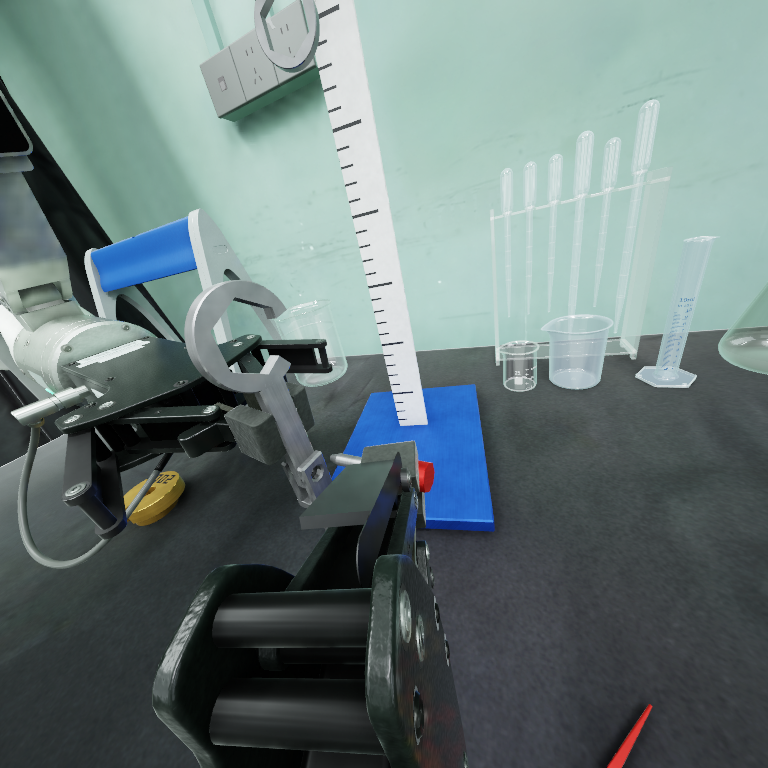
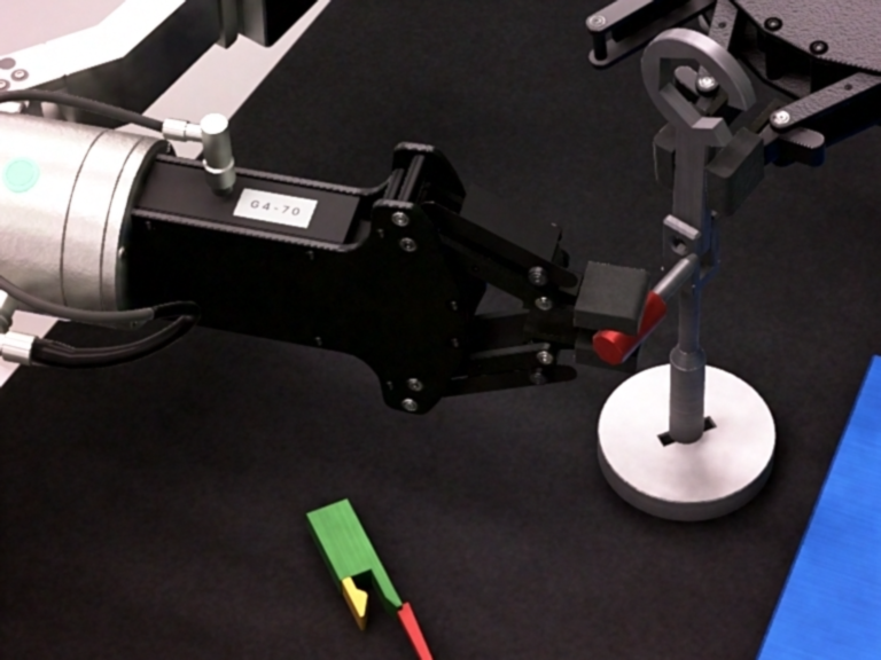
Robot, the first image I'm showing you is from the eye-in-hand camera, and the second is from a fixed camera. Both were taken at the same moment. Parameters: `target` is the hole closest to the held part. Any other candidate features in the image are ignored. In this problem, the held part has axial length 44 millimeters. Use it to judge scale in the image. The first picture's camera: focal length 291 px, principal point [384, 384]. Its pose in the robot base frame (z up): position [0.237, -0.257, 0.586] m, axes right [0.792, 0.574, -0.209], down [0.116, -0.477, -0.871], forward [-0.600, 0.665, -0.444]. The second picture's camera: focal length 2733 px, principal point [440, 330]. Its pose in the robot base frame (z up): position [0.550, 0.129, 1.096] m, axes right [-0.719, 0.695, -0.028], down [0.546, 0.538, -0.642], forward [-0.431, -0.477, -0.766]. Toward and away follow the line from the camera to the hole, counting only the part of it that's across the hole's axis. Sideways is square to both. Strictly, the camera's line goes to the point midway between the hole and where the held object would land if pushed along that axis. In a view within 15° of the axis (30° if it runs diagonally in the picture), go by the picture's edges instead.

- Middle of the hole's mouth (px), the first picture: [317, 472]
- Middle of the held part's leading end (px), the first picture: [331, 457]
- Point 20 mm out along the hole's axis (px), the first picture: [356, 486]
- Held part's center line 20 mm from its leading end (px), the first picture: [371, 465]
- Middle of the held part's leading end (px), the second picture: [695, 256]
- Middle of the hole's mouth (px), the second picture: [678, 244]
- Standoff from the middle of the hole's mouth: 2.0 mm
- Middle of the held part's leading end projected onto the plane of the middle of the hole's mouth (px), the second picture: [699, 252]
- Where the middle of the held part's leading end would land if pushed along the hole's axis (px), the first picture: [327, 456]
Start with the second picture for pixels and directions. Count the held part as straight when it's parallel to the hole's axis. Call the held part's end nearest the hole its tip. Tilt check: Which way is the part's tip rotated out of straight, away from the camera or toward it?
The tip is rotated 4° away from the camera.
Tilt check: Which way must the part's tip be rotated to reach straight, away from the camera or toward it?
The tip must be rotated 4° toward the camera.
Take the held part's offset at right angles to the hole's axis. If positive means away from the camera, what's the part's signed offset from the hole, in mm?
-5.2 mm
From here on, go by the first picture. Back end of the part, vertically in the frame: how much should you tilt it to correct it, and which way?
4°, down
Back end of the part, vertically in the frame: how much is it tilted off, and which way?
4°, up
